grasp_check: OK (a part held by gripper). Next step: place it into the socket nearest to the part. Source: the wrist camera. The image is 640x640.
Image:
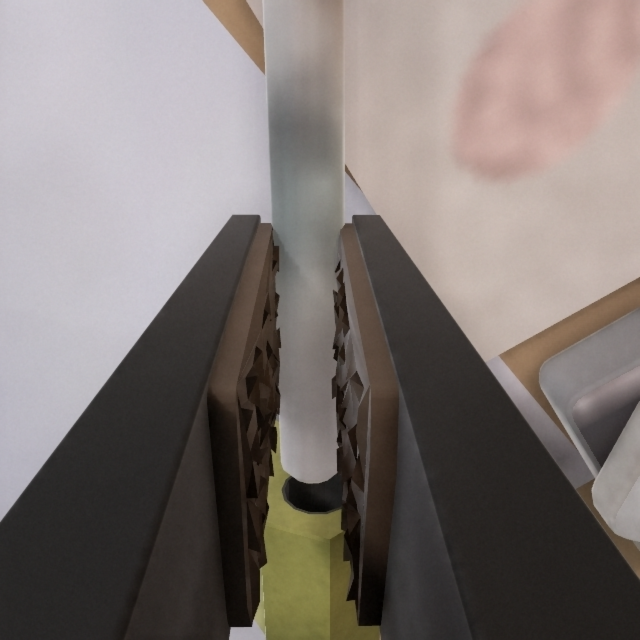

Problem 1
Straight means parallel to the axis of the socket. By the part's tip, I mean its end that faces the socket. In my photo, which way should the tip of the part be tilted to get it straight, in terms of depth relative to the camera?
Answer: Away from the camera
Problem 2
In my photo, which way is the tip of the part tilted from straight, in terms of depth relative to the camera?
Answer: Toward the camera
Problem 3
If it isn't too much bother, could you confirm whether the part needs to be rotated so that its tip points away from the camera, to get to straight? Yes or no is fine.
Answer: Yes
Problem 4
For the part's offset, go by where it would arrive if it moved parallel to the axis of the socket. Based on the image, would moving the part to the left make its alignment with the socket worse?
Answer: Yes
